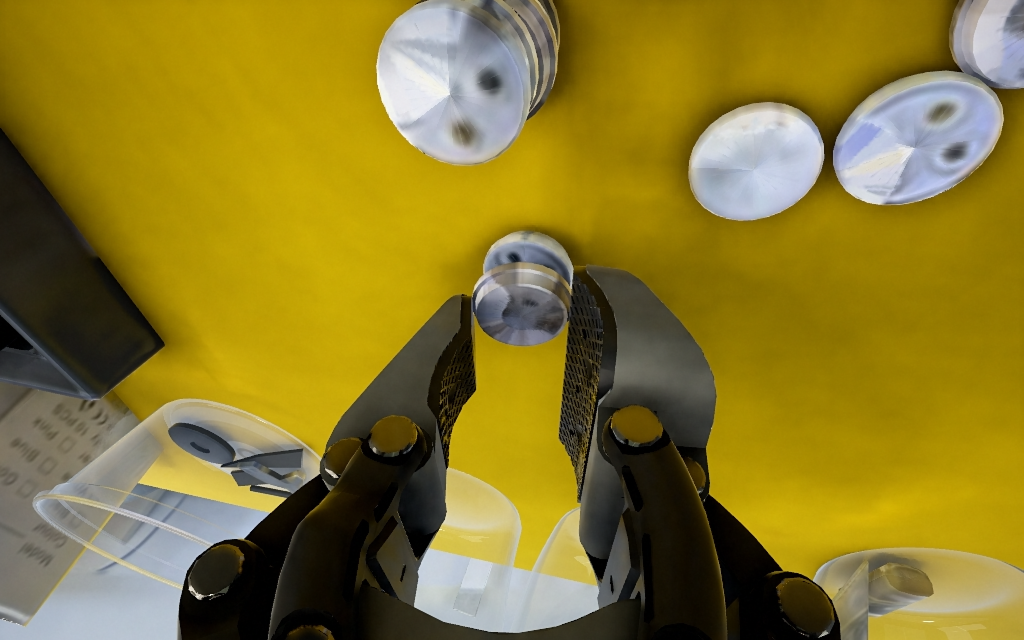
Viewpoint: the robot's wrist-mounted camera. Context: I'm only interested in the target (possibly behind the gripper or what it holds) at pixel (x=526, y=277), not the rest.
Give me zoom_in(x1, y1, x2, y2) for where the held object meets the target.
zoom_in(400, 190, 620, 410)
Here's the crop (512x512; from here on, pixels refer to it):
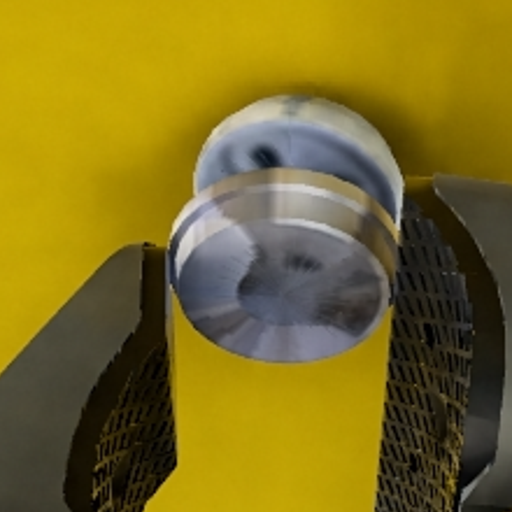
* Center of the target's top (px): x=294, y=204
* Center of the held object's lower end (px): x=285, y=252
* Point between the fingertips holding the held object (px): x=284, y=265
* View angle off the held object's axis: 45 degrees
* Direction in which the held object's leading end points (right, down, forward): [0.05, -0.74, 0.68]
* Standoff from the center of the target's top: 13 mm
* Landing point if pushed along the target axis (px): x=308, y=181

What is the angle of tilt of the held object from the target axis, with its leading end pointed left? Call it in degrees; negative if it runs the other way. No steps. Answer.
11

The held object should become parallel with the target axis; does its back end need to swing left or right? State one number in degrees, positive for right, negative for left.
-11

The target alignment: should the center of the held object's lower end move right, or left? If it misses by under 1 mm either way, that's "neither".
neither

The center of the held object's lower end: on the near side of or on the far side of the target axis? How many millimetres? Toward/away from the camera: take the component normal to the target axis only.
4 mm to the near side

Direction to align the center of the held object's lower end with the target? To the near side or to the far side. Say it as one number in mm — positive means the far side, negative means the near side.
4
